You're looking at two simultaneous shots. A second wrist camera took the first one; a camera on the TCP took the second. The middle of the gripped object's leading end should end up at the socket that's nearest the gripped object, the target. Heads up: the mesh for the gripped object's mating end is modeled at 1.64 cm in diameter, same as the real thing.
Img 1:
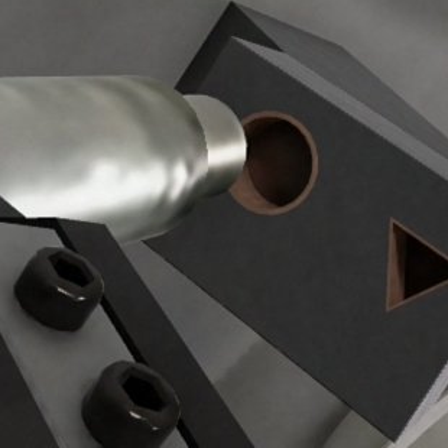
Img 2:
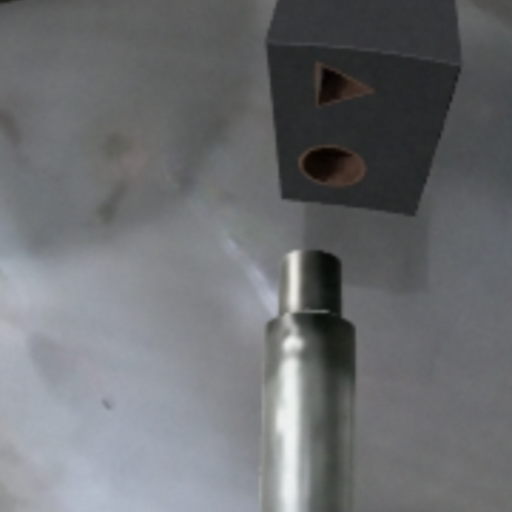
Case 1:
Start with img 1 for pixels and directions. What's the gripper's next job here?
Swing the gripped object's tail end 6 degrees up in the image and 4 degrees towards the camera, pivoting on its leading end. Shift the gripped object 2 mm down in the image and 1 mm away from the camera. Then push it straight in.
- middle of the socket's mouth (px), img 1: (268, 162)
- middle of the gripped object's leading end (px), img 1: (198, 147)
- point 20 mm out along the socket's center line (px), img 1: (228, 160)
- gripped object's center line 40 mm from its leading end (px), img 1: (47, 169)
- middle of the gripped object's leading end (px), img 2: (310, 265)
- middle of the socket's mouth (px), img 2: (331, 166)
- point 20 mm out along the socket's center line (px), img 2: (324, 219)
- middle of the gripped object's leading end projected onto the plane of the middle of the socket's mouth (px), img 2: (324, 166)
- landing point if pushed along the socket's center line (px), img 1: (274, 152)
